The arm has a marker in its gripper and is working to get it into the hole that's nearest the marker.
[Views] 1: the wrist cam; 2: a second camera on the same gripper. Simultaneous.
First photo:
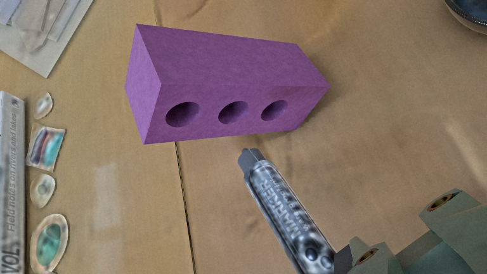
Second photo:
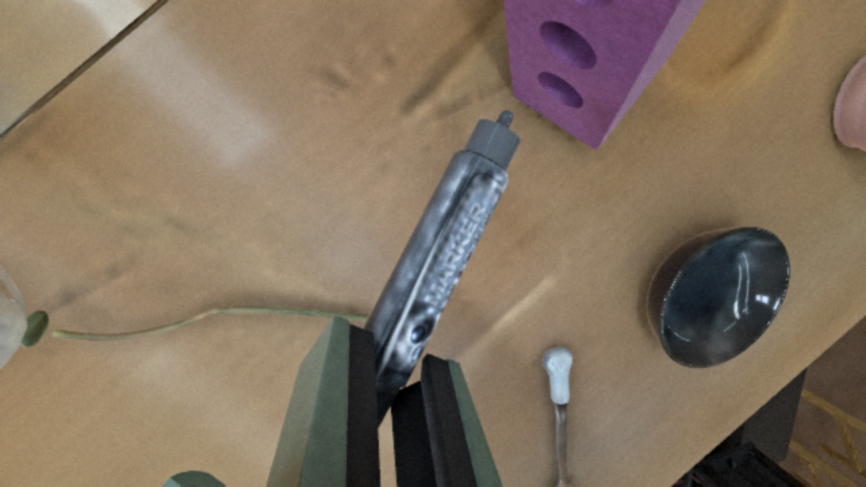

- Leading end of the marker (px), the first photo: (243, 149)
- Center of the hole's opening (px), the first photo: (233, 112)
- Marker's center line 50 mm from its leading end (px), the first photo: (288, 218)
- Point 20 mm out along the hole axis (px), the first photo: (246, 136)
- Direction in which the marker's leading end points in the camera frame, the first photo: [-0.43, -0.64, 0.64]
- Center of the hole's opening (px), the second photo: (567, 46)
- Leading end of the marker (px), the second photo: (509, 111)
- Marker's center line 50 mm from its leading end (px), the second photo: (435, 256)
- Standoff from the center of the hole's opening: 28 mm
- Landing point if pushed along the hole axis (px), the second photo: (566, 34)
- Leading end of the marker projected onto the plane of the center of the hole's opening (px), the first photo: (225, 113)

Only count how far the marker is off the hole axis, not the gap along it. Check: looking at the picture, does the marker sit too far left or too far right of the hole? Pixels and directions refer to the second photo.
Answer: Too far left

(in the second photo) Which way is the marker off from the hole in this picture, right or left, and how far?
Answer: Left, 2 mm

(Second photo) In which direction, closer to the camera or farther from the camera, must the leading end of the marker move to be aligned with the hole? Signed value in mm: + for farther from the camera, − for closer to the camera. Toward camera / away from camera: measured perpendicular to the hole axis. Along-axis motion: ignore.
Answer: 6

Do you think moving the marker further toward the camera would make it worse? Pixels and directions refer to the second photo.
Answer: Yes

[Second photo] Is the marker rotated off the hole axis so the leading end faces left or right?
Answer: Left

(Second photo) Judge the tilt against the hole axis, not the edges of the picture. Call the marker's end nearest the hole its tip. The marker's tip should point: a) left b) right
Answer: b

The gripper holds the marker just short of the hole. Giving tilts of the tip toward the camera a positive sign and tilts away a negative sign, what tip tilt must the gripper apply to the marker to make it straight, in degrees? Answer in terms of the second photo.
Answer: +6.8°

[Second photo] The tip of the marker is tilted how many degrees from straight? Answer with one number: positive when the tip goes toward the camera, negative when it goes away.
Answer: -6.8°

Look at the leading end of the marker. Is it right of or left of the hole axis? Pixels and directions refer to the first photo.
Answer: Left

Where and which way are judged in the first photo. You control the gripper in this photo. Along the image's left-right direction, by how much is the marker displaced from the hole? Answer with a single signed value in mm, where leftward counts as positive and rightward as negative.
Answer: +5 mm
